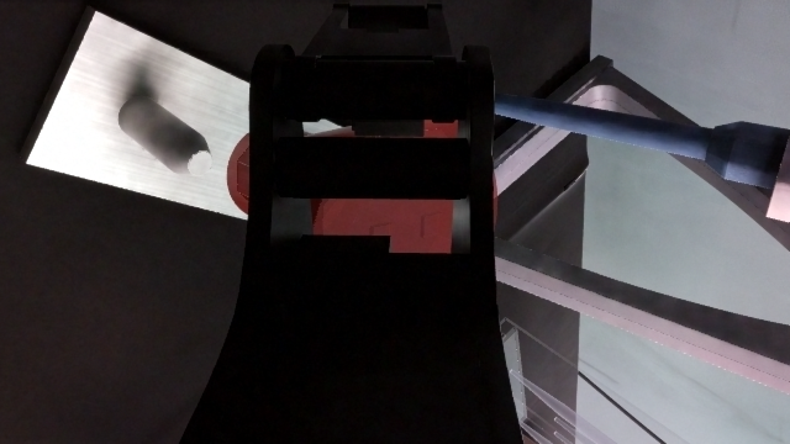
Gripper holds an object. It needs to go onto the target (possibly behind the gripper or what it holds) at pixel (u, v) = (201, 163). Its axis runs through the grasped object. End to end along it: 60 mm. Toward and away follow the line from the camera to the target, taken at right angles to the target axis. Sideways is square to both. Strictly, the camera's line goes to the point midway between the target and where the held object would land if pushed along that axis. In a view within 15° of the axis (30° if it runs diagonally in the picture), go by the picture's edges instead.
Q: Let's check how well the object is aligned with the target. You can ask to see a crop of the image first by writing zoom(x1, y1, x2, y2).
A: zoom(180, 50, 370, 240)
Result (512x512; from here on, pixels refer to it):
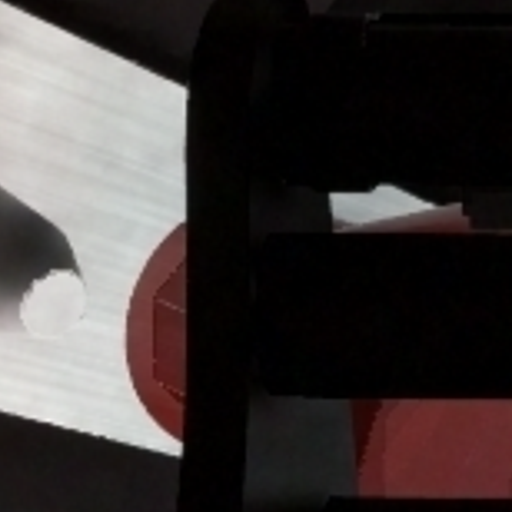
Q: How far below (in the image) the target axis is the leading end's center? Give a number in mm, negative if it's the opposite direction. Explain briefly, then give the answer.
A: Leading end at (244, 326), target at (56, 305)
Gap along the axis ≈ 24.9 mm
Pushed straight on, it lands at (110, 232)
Its miss has a component of 90.6 px toward the top of the picture
Scale that way ≈ 9.22 px/mm
Offset = 90.6 / 9.22 = 9.8 mm
=> -9.8
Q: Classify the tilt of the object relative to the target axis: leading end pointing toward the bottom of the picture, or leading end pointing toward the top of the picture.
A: Down
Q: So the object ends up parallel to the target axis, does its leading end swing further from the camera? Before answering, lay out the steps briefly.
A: If it were straight, the object would be seen about 45° from end-on
It's seen about 33° from end-on
Its tail end leans 45 - 33 = 12° nearer to the camera, so its leading end points further from the camera
=> No
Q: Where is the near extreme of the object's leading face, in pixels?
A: (147, 256)
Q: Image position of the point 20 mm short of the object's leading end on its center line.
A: (351, 372)
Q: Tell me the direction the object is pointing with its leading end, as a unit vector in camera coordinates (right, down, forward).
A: [-0.63, -0.27, 0.73]
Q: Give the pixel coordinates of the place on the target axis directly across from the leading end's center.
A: (186, 404)
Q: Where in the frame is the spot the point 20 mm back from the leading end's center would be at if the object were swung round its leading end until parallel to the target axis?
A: (367, 412)
